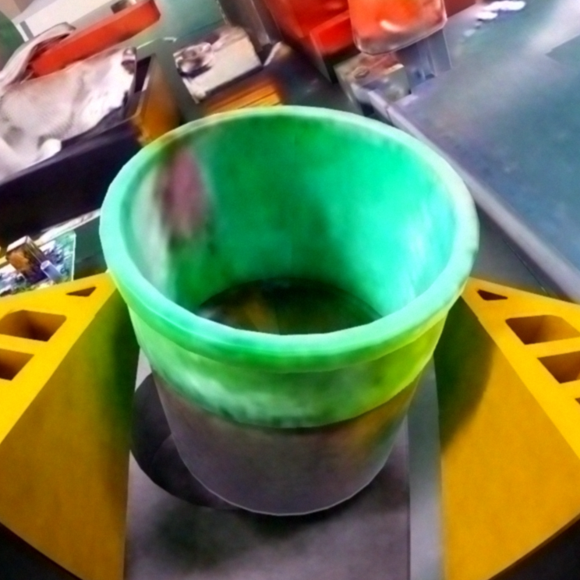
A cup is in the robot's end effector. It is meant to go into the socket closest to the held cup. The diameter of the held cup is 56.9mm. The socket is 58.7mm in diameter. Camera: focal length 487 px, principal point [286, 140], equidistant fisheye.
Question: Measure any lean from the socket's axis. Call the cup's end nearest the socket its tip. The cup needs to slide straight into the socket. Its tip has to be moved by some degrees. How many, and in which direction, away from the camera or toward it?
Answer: 10 degrees, toward the camera.
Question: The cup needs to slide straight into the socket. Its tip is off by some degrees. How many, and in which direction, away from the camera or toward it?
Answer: 10 degrees, away from the camera.
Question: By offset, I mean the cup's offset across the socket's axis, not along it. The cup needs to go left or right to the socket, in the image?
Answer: Left
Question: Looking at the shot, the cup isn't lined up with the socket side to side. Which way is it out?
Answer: Right
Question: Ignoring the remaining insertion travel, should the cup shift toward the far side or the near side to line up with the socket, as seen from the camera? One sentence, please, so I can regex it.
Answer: It should shift toward the far side.
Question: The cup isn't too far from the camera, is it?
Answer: No, it isn't.
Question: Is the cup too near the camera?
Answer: Yes
